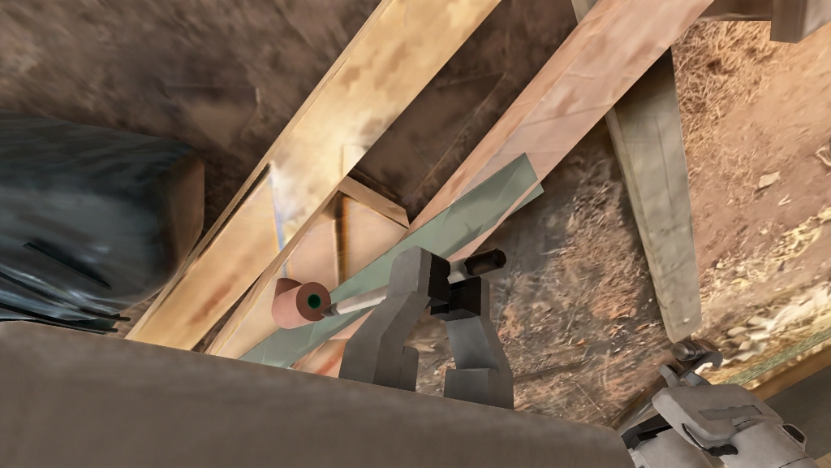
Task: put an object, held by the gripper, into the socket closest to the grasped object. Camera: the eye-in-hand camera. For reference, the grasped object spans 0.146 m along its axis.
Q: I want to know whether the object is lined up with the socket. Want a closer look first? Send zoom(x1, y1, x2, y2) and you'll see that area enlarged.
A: zoom(290, 270, 390, 370)
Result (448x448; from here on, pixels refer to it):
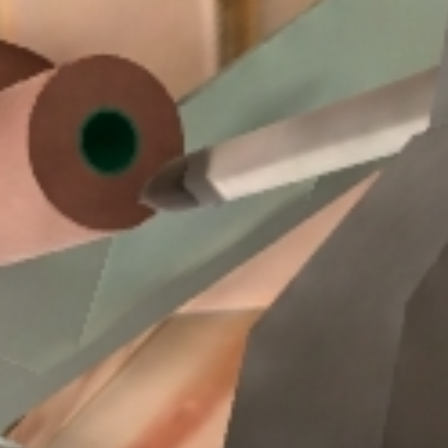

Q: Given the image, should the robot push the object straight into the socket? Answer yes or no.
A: No. Swing the object's tail end 10 deg farther from the camera, pivoting on its leading end. Shift the object 9.3 mm up in the image and 0.6 mm closer to the camera. Then guide it straight in.
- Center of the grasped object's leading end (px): x=137, y=199
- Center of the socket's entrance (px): x=109, y=141
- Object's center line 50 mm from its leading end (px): x=301, y=147
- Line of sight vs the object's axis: 23 deg
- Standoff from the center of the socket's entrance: 2.1 mm
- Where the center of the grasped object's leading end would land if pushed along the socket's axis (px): x=129, y=201
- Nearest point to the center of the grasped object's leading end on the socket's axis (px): x=116, y=138
